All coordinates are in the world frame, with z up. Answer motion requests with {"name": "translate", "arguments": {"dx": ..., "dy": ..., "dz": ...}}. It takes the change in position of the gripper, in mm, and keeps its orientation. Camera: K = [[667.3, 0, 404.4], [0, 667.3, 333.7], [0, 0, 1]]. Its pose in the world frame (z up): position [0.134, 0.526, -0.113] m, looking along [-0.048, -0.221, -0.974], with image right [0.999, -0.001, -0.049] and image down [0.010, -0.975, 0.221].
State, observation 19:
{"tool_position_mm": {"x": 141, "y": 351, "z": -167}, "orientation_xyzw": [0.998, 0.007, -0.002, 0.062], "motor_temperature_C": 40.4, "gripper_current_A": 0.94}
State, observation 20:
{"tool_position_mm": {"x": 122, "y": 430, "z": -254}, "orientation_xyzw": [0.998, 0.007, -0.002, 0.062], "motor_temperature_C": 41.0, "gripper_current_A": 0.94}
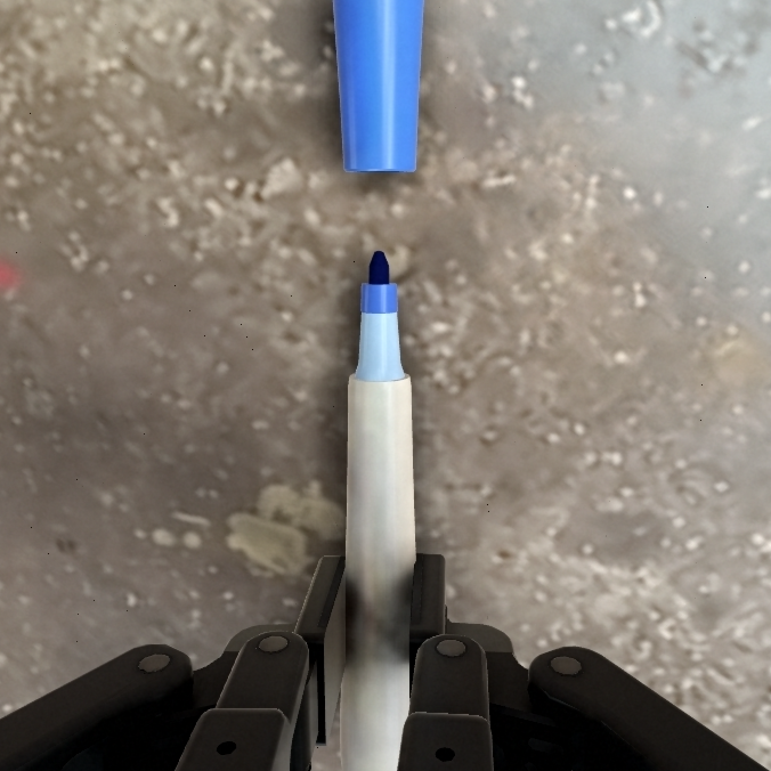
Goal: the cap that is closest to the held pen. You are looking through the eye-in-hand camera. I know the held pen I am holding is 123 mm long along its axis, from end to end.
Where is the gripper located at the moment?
{"x": 122, "y": 430, "z": -254}
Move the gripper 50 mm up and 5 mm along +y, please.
{"name": "translate", "arguments": {"dx": 0, "dy": 5, "dz": 50}}
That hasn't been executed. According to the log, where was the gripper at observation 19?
{"x": 141, "y": 351, "z": -167}
